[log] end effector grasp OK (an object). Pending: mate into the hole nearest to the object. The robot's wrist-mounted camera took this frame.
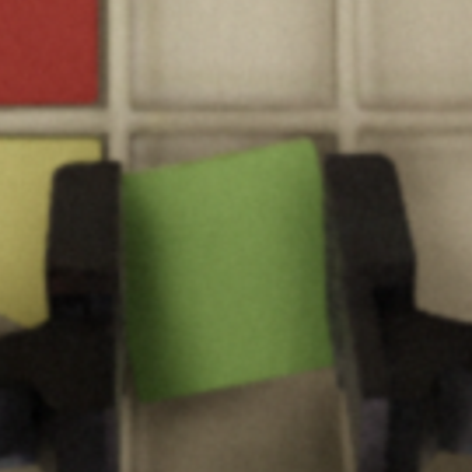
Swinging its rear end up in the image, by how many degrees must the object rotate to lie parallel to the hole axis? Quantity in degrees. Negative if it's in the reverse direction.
1.4

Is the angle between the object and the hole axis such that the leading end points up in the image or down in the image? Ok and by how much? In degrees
1.4° up

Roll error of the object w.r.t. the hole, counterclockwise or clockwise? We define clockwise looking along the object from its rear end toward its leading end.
counterclockwise

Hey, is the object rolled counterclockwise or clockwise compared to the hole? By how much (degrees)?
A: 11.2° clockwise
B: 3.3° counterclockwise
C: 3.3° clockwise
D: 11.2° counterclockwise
D

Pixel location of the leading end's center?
(225, 265)

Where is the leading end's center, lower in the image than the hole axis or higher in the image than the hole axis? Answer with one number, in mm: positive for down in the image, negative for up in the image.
0.9

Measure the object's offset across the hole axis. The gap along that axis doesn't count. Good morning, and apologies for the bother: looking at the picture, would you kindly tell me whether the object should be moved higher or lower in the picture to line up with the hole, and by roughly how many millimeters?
Higher, by 0.9 mm

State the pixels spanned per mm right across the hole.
7.9

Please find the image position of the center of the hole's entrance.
(234, 237)

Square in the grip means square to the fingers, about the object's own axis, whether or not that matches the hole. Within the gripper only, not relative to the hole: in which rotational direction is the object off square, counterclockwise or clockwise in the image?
Counterclockwise

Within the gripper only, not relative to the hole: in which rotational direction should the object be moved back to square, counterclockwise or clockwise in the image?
Clockwise
